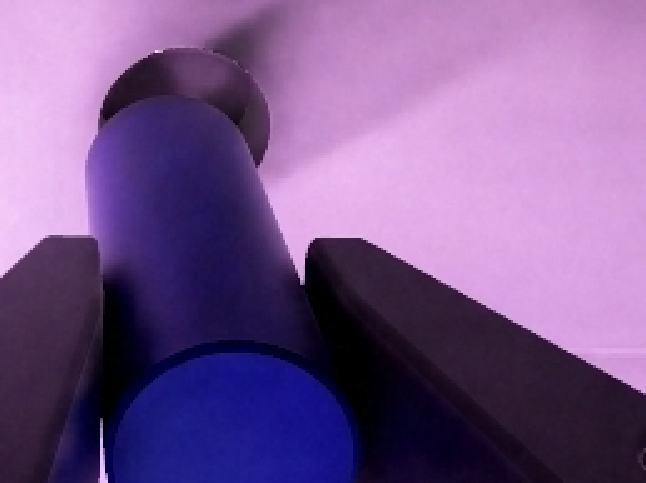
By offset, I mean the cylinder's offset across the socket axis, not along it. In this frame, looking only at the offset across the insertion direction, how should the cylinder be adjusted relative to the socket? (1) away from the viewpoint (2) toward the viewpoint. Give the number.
2
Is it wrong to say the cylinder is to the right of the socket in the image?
Yes
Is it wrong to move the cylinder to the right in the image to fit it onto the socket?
No
